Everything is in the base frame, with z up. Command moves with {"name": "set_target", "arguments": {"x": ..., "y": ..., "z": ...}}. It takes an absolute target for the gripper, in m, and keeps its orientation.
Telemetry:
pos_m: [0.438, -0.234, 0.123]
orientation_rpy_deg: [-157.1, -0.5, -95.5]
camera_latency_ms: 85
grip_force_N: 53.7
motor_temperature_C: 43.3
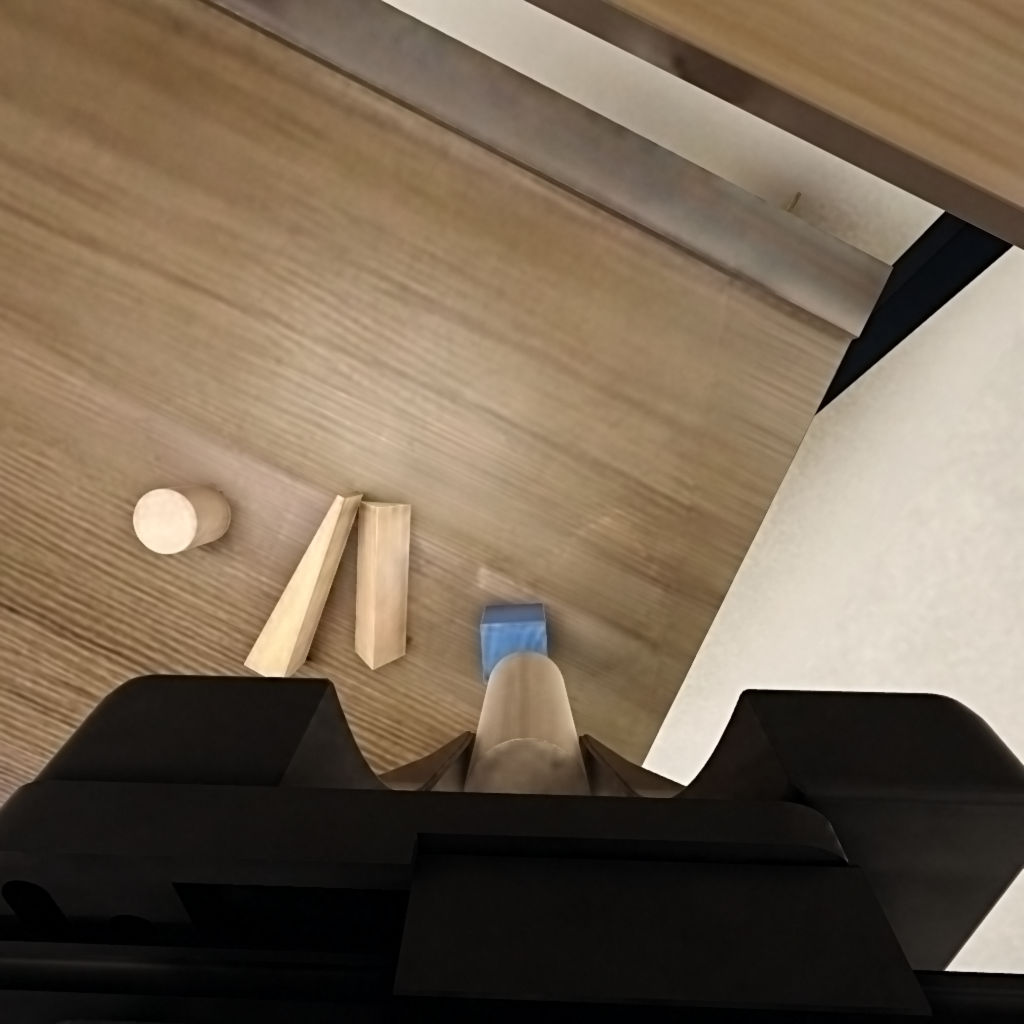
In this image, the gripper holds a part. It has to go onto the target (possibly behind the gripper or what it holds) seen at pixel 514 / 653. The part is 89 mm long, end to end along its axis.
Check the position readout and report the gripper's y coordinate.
-0.234 m
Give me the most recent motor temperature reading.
43.3 C
